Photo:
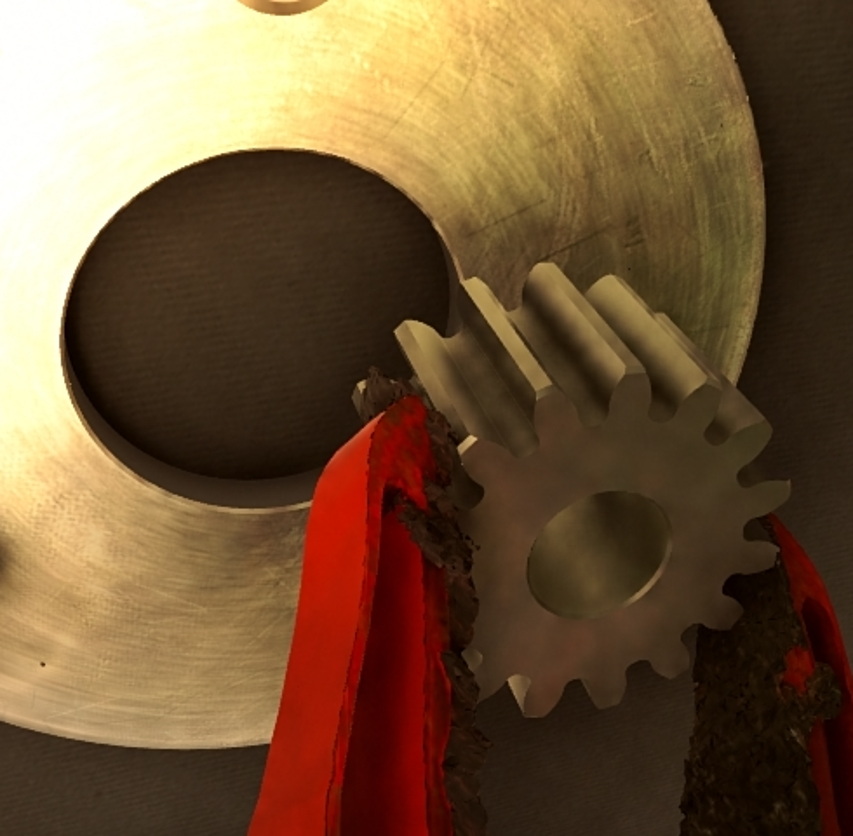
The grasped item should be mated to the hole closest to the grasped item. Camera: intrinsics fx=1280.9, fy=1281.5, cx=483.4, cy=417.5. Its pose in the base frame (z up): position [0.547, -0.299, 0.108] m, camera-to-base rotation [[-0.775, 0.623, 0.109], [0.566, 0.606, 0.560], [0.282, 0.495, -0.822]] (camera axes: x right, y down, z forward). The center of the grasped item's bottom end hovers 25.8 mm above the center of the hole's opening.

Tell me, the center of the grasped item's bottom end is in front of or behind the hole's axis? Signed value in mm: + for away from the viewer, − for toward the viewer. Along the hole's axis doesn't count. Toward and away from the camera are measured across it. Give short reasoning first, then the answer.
Leading end at [520, 430], hole at [273, 344]
Gap along the axis ≈ 25.8 mm
Pushed straight in, it lands at [461, 332]
Its miss has a component of 68.3 px away from the viewer
Scale that way ≈ 6.76 px/mm
Offset = 68.3 / 6.76 = 10.1 mm
Answer: 10.1

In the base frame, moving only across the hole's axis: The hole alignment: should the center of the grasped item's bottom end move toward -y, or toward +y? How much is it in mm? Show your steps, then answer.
Move to the right ≈ -22.6 mm, along [-0.96, 0.28, 0.00]
Move away from the viewer ≈ -10.1 mm, along [0.28, 0.96, 0.00]
y: -22.6 × 0.28 + -10.1 × 0.96 = -16.0 mm
Answer: -y, 16.0 mm

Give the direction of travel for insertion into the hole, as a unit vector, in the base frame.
[0.00, 0.00, -1.00]

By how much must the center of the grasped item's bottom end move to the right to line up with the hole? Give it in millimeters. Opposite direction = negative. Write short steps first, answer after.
Leading end at [520, 430], hole at [273, 344]
Gap along the axis ≈ 25.8 mm
Pushed straight in, it lands at [461, 332]
Its miss has a component of 174.5 px to the right
Scale that way ≈ 7.72 px/mm
Offset = 174.5 / 7.72 = 22.6 mm
Answer: -22.6

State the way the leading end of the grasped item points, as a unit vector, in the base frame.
[0.01, 0.00, -1.00]

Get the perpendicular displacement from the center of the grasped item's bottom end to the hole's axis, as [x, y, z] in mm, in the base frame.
[18.8, -16.1, 0.0]
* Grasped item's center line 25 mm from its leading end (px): [600, 555]
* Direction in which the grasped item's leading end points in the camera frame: [-0.29, -0.49, 0.82]
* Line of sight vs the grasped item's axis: 36°
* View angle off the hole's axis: 28°
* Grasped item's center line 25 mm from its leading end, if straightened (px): [597, 556]
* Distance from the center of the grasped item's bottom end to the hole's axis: 24.8 mm
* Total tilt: 1°
